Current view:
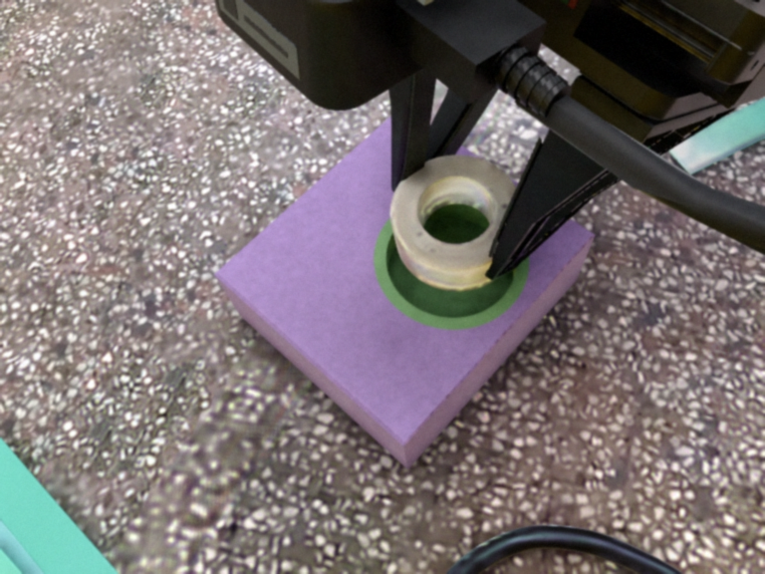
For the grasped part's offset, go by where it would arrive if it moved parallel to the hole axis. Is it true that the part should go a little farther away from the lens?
No

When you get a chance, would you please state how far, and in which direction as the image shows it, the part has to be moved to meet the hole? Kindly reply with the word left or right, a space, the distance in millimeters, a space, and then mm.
left 1.7 mm

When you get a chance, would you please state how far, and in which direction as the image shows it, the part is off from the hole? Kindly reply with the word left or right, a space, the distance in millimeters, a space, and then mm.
right 1.7 mm

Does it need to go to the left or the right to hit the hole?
left

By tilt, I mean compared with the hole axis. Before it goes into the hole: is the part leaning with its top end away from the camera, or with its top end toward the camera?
toward

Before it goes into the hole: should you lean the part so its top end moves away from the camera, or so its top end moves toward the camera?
away

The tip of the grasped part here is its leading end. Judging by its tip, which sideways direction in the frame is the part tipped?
Right

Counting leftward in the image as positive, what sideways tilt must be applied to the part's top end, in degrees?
-2.9°
